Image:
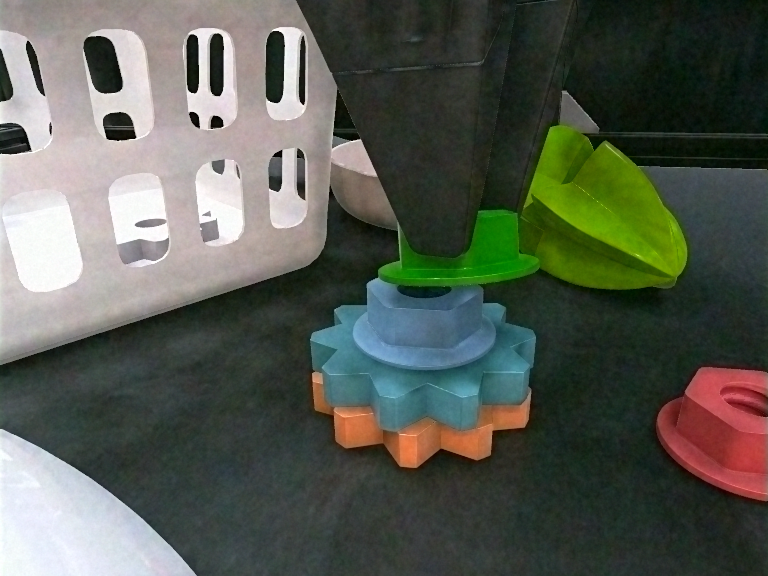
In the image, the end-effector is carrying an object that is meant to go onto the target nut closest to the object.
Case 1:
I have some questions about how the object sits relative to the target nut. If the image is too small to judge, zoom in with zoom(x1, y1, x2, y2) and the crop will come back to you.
zoom(340, 120, 690, 470)
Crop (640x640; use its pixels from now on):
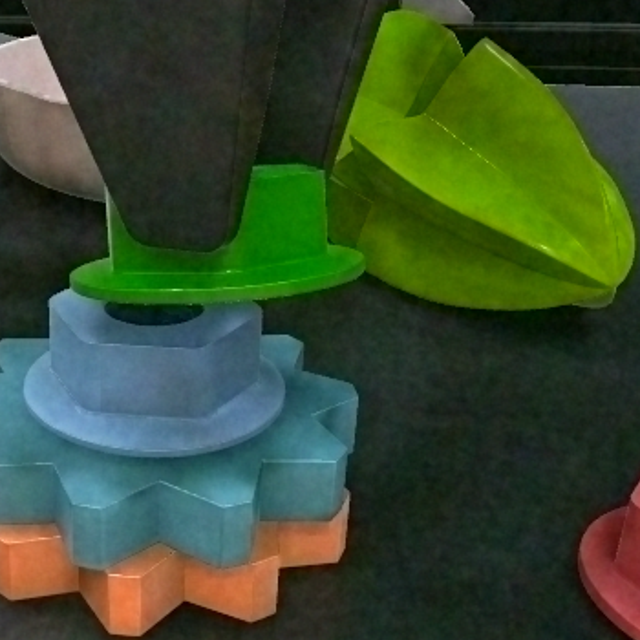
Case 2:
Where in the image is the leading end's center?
(215, 279)
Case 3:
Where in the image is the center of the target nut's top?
(154, 303)
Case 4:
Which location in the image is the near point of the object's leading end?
(216, 306)
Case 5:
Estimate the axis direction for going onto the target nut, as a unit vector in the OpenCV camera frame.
[0.02, 0.91, 0.40]
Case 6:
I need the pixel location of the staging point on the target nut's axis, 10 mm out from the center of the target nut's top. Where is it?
(155, 228)
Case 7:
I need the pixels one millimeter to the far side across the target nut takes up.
3.2
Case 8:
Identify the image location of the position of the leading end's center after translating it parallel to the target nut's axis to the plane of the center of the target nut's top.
(213, 325)
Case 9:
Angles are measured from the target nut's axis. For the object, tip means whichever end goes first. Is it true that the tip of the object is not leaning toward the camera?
No
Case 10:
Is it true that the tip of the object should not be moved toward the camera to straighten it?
Yes
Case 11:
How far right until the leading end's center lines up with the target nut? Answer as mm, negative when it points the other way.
-7.3
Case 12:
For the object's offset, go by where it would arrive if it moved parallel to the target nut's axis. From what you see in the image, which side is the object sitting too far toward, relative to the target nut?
The right
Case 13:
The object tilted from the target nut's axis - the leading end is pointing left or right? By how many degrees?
5° right
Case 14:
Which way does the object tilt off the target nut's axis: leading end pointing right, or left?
right
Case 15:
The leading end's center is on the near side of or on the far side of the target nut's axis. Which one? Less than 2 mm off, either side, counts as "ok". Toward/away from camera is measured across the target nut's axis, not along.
near side
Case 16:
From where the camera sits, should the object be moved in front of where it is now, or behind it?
behind
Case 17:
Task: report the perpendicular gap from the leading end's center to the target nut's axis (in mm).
9.6
